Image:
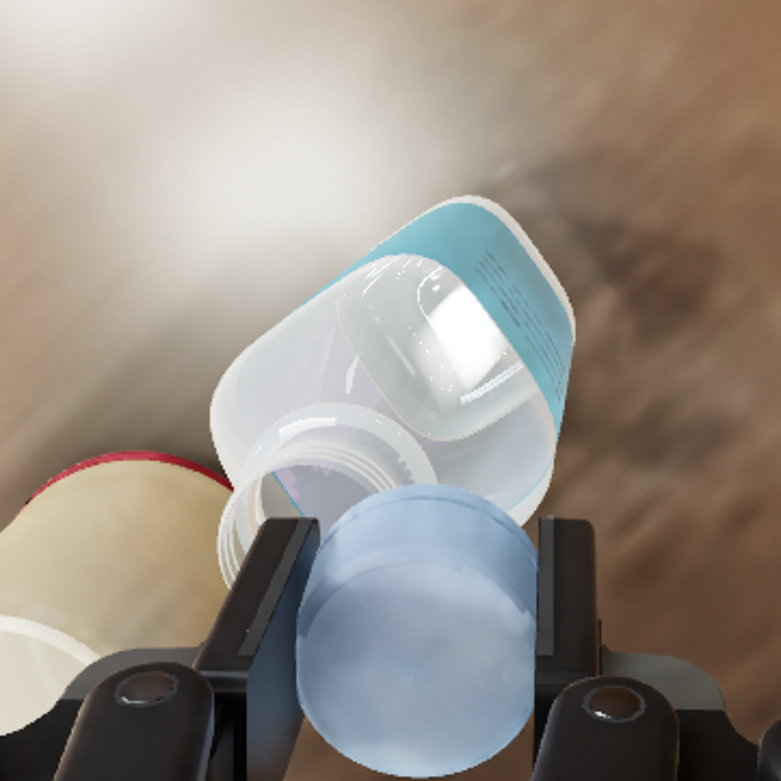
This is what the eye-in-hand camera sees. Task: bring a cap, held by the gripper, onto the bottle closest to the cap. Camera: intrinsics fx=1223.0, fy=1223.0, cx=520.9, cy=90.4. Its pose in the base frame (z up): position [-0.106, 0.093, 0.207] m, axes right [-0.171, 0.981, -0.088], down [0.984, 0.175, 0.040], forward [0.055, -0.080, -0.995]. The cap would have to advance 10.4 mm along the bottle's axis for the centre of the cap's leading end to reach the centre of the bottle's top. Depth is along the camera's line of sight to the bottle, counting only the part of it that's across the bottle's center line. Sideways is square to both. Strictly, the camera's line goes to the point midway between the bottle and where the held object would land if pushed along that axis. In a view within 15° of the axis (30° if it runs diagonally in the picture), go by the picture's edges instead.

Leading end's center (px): [427, 592]
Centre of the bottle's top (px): [309, 552]
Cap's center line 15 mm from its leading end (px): [416, 665]
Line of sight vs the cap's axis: 32.3 deg
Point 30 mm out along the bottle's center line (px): [241, 660]
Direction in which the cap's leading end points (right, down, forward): [0.02, -0.17, 0.99]
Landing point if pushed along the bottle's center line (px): [440, 558]

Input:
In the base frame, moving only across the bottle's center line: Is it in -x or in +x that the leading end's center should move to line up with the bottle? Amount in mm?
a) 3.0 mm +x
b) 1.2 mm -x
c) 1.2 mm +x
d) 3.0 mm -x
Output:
a

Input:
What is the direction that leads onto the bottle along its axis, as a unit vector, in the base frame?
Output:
[0.00, 0.00, -1.00]

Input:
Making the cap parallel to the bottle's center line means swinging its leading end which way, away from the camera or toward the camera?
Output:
Away

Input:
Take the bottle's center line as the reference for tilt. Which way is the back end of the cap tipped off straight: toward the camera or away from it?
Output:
The back end is tipped away from the camera.

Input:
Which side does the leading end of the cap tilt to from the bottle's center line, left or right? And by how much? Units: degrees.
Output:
Left, 7.0 deg

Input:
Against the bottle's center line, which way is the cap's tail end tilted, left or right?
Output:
Right

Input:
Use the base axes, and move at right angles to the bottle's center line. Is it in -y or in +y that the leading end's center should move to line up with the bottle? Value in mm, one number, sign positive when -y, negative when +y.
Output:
+18.3

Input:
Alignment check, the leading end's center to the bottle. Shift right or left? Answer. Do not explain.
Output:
Left

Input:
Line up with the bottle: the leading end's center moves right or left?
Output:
Left
